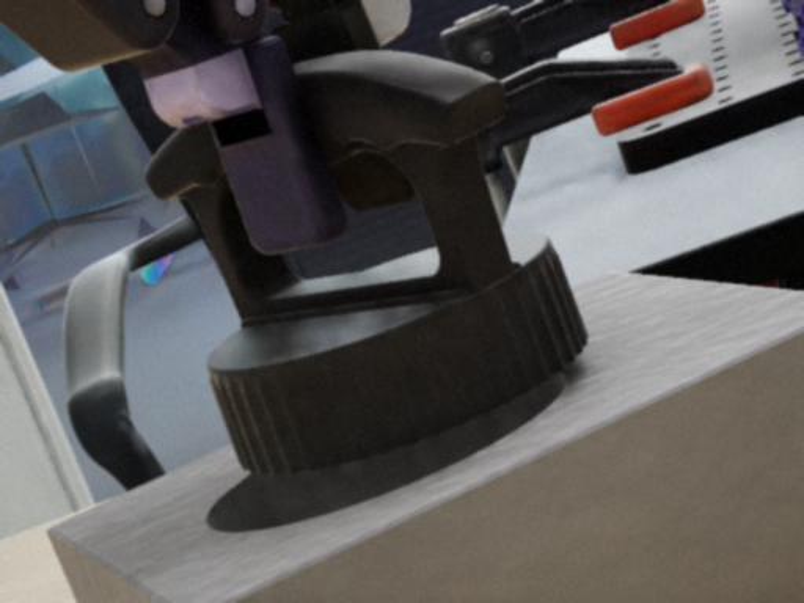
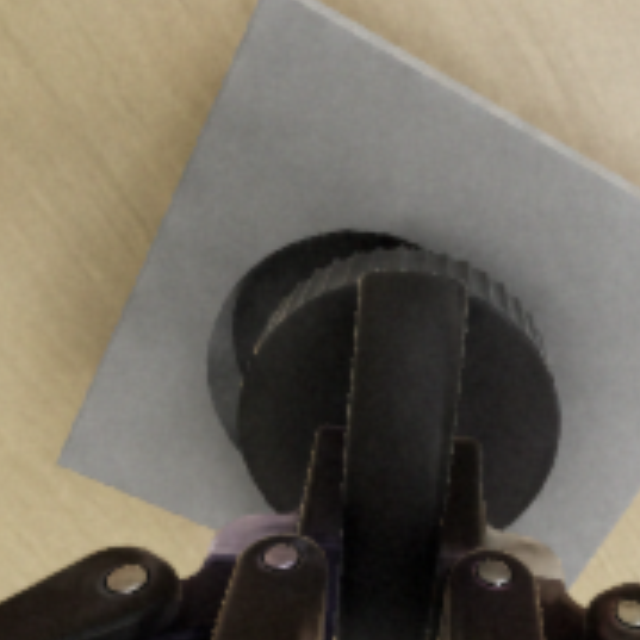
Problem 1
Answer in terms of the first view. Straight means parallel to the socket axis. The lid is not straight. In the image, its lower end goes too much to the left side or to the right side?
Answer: left
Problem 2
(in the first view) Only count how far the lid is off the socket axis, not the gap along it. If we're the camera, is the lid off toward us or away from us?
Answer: away from us
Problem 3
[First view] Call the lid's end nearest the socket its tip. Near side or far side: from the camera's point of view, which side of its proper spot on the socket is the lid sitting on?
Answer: Far side
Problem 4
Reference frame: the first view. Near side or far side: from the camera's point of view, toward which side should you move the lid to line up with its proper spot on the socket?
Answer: Near side
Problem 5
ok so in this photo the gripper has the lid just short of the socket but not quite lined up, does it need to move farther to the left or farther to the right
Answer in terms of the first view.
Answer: farther to the left
